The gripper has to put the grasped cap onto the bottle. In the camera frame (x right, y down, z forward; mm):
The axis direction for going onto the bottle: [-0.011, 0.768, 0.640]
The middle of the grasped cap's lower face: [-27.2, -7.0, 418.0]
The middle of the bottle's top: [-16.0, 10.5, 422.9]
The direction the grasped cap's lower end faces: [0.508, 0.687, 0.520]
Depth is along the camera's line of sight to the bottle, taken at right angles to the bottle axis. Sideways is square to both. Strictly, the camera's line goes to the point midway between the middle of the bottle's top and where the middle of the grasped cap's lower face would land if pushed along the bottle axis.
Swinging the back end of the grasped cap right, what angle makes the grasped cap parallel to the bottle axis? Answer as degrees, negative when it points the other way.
31
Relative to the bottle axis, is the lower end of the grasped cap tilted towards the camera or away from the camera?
Towards
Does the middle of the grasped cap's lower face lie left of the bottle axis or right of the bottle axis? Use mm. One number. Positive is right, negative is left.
-10.9
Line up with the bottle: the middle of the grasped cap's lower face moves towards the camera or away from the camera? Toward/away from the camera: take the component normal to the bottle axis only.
Towards
